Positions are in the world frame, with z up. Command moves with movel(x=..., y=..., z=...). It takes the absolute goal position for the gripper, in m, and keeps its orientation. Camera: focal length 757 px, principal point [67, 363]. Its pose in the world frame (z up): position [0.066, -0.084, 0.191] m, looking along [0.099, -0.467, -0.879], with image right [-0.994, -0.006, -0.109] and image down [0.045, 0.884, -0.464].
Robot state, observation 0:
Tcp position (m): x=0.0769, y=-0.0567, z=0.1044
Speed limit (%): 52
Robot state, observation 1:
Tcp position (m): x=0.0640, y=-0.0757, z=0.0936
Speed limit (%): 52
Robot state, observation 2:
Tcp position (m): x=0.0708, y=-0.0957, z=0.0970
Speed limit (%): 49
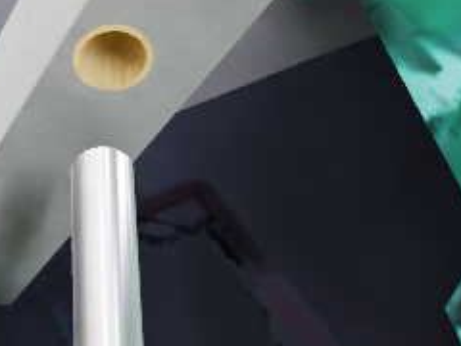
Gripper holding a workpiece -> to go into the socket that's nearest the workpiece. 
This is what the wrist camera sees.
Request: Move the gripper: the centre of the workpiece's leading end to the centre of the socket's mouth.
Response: movel(x=0.0684, y=-0.1175, z=0.0986)
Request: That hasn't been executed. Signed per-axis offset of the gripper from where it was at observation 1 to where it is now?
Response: x=0.0068, y=-0.0200, z=0.0034
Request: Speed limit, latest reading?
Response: 49%
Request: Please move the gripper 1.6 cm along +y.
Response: movel(x=0.0708, y=-0.0797, z=0.0970)
